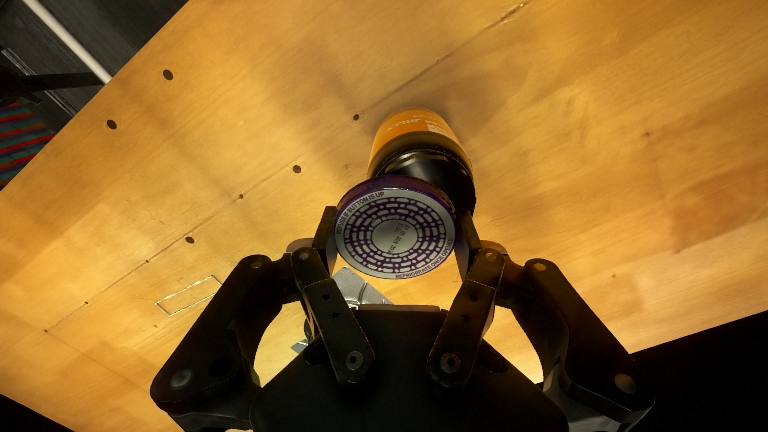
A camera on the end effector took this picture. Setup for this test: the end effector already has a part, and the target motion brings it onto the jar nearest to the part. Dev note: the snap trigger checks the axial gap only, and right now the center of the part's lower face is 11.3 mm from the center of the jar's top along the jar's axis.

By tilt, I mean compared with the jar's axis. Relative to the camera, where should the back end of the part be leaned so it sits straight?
Toward the camera
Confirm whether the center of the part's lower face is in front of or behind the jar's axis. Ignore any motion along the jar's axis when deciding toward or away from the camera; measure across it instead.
Behind
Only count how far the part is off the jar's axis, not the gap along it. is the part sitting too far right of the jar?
no
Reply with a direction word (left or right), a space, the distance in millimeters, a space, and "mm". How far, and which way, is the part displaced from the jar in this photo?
left 16.6 mm
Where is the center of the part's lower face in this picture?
(394, 227)
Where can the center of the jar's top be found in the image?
(422, 208)
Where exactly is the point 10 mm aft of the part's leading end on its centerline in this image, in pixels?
(394, 239)
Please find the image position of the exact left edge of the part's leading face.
(334, 231)
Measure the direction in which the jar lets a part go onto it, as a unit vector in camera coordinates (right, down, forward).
[0.03, -0.48, 0.88]
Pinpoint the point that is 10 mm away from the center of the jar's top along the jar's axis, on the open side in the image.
(424, 216)
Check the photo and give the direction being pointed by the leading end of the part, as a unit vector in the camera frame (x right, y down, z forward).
[0.02, -0.62, 0.79]
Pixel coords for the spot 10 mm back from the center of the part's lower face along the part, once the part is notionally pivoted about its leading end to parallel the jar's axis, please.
(394, 237)
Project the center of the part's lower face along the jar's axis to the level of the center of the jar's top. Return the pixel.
(394, 217)
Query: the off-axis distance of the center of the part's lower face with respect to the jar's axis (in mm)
17.2 mm
